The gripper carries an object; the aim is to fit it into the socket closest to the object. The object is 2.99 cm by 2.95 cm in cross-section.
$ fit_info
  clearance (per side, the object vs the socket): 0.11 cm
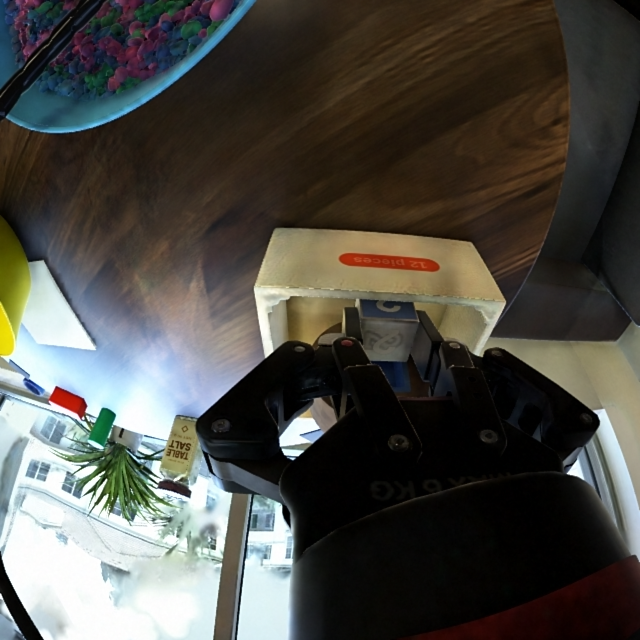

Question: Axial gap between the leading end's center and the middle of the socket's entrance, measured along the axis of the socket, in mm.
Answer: 2.7 mm
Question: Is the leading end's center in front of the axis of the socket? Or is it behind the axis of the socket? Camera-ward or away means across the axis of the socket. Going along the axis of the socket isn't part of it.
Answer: behind
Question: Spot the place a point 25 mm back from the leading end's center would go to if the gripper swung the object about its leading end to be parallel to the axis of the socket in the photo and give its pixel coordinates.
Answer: [385, 311]
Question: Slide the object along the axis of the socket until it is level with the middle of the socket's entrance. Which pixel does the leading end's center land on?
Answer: [378, 346]
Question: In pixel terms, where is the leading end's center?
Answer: [378, 343]
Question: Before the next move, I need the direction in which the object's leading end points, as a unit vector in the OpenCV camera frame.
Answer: [-0.03, 0.77, 0.64]
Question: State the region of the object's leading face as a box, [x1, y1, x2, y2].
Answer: [352, 325, 407, 362]
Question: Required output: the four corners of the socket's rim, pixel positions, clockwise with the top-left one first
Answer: [344, 340], [398, 342], [405, 387], [344, 386]
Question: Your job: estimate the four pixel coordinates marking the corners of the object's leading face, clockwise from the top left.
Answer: [352, 325], [399, 327], [407, 362], [354, 360]
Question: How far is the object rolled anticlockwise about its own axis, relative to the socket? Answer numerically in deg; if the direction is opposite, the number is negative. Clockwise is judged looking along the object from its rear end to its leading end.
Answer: 0.4
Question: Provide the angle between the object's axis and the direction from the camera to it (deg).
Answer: 47.3 degrees
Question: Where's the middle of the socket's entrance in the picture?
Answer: [373, 363]
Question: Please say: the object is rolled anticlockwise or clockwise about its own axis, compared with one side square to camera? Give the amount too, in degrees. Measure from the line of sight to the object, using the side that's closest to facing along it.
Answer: anticlockwise, 13.7 degrees
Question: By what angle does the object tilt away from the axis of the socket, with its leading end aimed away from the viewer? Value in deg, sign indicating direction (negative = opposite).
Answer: -4.6
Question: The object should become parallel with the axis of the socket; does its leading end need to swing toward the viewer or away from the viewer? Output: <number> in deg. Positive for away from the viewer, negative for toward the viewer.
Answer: 4.6
